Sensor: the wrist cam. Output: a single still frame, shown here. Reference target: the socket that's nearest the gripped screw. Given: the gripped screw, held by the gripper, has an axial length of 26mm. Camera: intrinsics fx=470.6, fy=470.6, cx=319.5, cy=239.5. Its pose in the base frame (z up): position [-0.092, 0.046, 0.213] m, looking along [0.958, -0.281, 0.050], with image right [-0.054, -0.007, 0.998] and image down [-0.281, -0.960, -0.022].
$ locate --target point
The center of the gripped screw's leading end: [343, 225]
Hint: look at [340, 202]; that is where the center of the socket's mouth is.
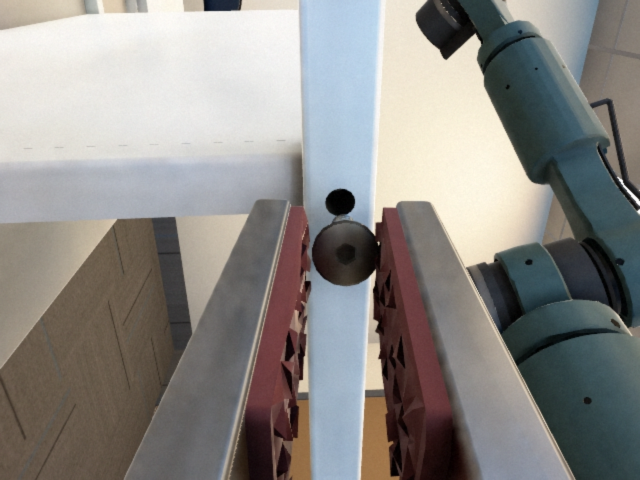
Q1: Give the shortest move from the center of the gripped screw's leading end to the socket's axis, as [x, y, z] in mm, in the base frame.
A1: [-0.6, 2.5, -0.2]
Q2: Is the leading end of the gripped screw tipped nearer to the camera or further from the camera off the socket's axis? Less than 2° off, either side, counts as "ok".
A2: Further
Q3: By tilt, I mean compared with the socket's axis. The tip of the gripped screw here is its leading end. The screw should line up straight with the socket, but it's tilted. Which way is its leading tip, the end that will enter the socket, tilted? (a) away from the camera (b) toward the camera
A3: a
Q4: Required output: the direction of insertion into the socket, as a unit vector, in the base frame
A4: [0.97, 0.22, 0.00]
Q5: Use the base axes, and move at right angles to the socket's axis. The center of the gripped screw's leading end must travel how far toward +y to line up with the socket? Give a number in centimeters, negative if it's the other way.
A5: 0.25
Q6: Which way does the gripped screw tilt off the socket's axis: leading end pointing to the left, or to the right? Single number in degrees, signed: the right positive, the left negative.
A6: 1.0
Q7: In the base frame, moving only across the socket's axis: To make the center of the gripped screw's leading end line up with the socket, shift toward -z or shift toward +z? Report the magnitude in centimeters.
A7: 0.02 cm -z
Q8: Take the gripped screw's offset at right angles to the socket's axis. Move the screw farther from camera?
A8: No
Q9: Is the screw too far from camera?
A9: Yes
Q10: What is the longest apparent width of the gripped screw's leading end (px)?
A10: 23
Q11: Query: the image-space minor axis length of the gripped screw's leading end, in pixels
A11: 23
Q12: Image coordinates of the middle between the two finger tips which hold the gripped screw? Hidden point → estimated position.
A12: [341, 253]
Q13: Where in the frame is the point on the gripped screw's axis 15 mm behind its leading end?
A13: [344, 239]
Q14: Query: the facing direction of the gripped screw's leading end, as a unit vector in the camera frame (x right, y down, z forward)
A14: [0.03, -0.20, 0.98]
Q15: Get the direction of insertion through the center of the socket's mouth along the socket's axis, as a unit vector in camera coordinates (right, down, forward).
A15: [-0.05, -0.49, 0.87]
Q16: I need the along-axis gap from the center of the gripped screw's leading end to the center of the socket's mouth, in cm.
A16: 0.54
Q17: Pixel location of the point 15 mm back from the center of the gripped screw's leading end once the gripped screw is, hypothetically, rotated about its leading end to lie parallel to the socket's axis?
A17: [351, 264]
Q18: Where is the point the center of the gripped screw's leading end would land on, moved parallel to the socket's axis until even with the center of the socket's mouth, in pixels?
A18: [340, 213]
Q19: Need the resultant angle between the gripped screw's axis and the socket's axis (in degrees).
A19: 18.3
